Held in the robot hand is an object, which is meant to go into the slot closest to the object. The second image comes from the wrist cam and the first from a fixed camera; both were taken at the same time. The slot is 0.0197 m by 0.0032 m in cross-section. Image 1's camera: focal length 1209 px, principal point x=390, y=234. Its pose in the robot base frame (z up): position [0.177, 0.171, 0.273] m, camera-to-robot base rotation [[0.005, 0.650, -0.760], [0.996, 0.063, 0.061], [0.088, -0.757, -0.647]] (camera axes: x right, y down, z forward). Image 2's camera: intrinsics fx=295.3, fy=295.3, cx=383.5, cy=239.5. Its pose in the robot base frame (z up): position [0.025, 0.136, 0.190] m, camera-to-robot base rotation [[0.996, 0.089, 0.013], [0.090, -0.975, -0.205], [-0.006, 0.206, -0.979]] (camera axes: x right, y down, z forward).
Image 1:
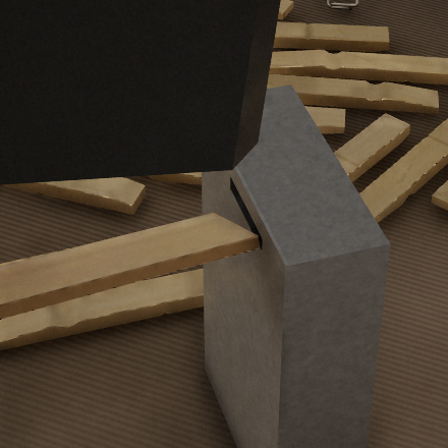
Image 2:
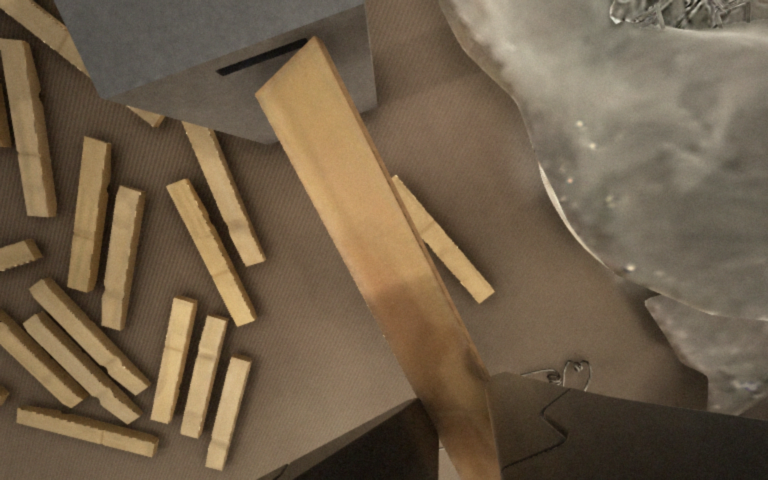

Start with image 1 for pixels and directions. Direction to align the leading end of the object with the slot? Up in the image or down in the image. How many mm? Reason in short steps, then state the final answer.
Leading end at x=236, y=229, slot at x=245, y=212
Gap along the axis ≈ 3.1 mm
Pushed straight in, it lands at x=251, y=226
Its miss has a component of 14.8 px down in the image
Scale that way ≈ 5.25 px/mm
Offset = 14.8 / 5.25 = 2.8 mm
=> 2.8 mm up

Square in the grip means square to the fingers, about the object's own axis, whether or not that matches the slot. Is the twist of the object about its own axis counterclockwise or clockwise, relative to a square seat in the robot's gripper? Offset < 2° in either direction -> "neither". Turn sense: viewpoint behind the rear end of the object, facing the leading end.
Counterclockwise

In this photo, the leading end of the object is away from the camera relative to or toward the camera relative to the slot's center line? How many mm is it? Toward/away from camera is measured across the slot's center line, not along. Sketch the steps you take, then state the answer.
Image 1: leading end at x=236, y=229, slot at x=245, y=212
Image 2: leading end at x=286, y=68, slot at x=262, y=57
Let g be the gap along the axis, d the offset away from image 1's camera, and s the offset downward in image 1
s ≈ 2.8 mm
In image 1 it looks 2.4 mm out along the axis: 0.97 g + 0.24 d = 2.4
In image 2 it looks 3.8 mm across the axis (right is positive): -0.56 d + 0.83 s = 3.8
Solving: g = 3.1 mm, d = -2.6 mm
=> 2.6 mm toward

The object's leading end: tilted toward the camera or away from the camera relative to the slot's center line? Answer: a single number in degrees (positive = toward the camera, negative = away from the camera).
-10

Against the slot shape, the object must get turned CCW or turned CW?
CW

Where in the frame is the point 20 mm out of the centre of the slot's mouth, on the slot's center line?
x=142, y=233

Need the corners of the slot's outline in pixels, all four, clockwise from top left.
x=230, y=176, x=262, y=238, x=262, y=251, x=230, y=188

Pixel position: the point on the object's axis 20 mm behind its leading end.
x=136, y=255

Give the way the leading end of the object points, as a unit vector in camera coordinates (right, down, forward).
[0.83, -0.24, 0.51]

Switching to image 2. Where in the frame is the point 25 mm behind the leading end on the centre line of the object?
x=343, y=178

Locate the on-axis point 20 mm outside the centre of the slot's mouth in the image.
x=298, y=154

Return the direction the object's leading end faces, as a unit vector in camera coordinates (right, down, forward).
[-0.46, -0.88, -0.11]

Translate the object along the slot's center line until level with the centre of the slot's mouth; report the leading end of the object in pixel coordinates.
x=280, y=52
